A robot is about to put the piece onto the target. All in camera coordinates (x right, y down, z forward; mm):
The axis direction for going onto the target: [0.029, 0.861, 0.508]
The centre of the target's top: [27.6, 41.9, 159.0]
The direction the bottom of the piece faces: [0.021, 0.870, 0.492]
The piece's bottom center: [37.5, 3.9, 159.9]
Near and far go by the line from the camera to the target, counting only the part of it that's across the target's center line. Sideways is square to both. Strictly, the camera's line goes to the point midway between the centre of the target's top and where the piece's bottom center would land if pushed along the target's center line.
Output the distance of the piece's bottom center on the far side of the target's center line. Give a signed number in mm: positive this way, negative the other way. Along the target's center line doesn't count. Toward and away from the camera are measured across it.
+22.0
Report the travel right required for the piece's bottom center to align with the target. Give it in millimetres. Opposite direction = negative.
-6.0
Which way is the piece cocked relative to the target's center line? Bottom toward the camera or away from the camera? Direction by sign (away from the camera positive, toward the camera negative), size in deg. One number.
-1
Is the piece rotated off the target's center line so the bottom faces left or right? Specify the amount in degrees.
0°
